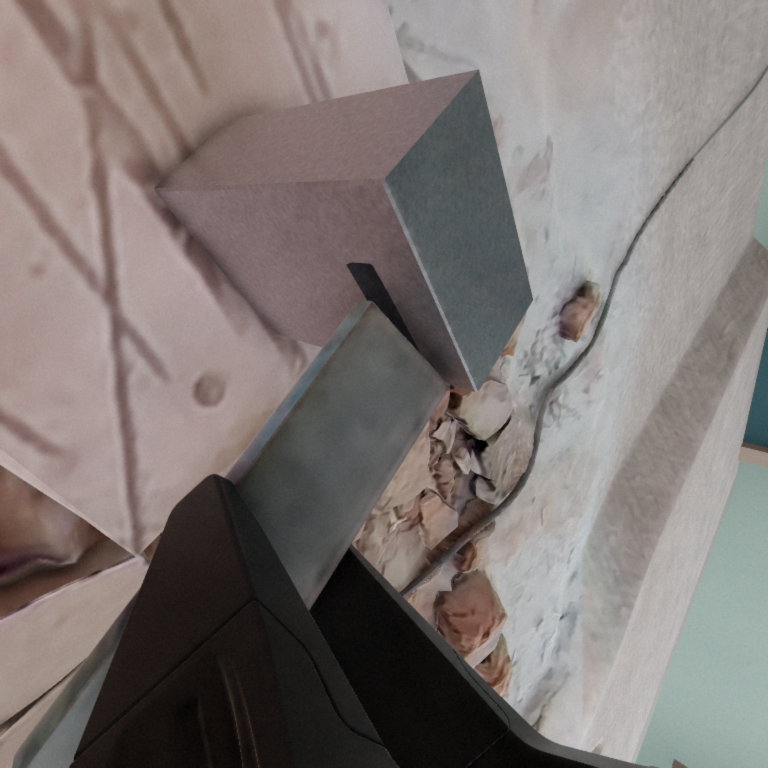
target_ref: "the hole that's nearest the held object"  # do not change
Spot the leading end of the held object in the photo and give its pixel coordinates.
(406,344)
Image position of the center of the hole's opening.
(388,317)
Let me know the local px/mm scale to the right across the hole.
4.5
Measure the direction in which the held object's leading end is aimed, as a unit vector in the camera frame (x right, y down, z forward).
[0.55, -0.81, 0.20]
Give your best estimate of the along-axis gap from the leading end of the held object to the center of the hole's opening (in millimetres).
2.8 mm
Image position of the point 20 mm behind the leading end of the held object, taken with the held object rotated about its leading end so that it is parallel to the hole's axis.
(356,415)
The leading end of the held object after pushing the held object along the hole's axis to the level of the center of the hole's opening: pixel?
(413,335)
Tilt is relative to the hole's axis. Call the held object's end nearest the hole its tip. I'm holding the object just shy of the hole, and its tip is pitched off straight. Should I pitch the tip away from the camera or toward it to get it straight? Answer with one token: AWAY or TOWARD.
AWAY
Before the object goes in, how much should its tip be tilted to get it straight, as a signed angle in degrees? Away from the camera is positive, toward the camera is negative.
+9°
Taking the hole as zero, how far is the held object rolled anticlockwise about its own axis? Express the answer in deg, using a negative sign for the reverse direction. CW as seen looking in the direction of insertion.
11
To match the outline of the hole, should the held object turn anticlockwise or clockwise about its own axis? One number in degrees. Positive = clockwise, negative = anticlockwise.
11
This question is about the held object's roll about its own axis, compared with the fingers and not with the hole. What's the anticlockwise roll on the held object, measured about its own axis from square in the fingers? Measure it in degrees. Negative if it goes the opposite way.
10
